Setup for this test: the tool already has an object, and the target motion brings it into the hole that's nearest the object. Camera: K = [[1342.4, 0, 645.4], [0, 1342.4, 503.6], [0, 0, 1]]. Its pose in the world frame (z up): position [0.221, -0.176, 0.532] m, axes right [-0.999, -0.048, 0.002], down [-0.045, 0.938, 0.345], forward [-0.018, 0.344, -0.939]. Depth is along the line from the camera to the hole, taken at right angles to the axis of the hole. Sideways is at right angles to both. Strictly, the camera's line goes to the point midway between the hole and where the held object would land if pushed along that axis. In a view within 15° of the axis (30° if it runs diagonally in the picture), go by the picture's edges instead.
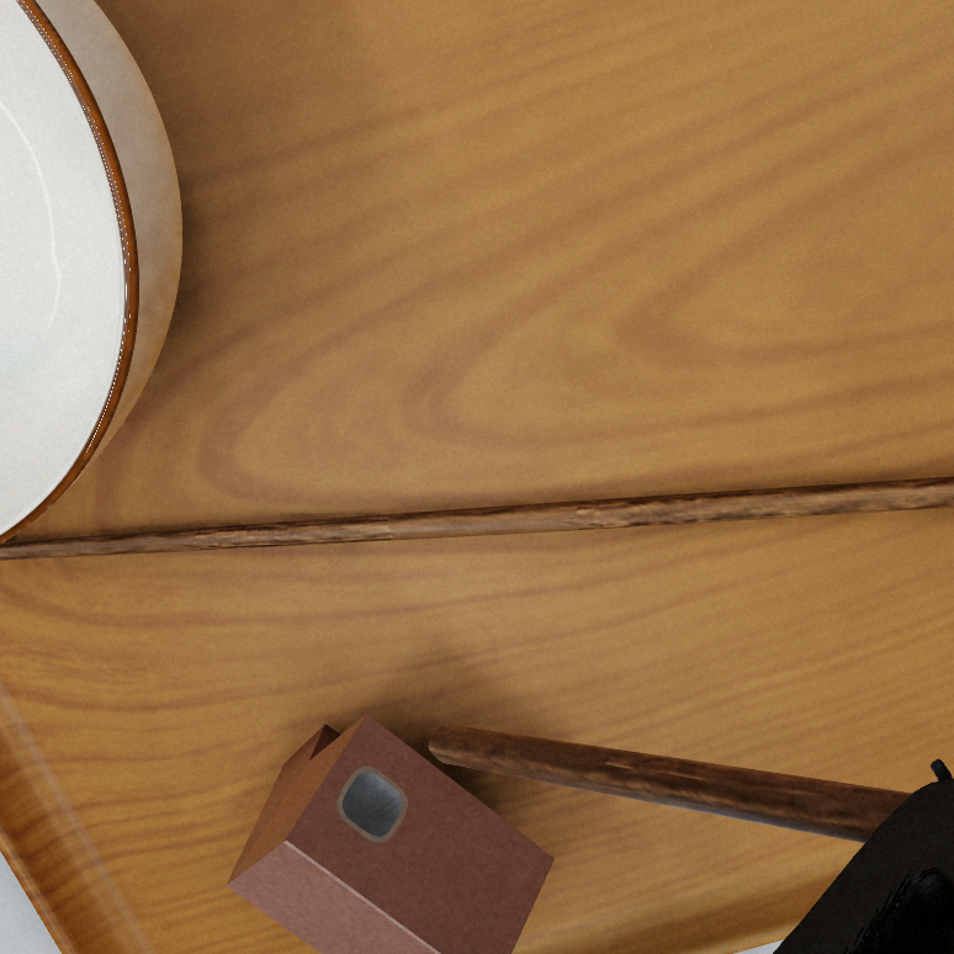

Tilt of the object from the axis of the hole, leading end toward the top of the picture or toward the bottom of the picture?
Up
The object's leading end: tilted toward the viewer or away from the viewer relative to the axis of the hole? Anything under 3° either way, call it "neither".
Away
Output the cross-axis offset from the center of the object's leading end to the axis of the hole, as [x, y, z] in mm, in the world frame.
[-1.8, 0.9, -0.9]
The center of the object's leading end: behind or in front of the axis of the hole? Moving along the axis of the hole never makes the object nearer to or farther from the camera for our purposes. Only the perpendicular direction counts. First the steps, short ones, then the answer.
Leading end at (443,743), hole at (372,804)
Gap along the axis ≈ 31.4 mm
Pushed straight in, it lands at (362,802)
Its miss has a component of 7.4 px toward the viewer
Scale that way ≈ 4.54 px/mm
Offset = 7.4 / 4.54 = 1.6 mm
Answer: In front
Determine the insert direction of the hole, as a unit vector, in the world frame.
[0.56, 0.70, -0.44]
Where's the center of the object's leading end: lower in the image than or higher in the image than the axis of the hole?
Higher
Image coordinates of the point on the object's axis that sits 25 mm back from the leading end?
(516,755)
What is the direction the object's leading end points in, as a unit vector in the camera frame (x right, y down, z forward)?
[-0.59, 0.06, 0.80]
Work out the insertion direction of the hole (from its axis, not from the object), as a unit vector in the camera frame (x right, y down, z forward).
[-0.59, 0.48, 0.65]
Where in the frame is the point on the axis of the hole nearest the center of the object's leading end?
(454,745)
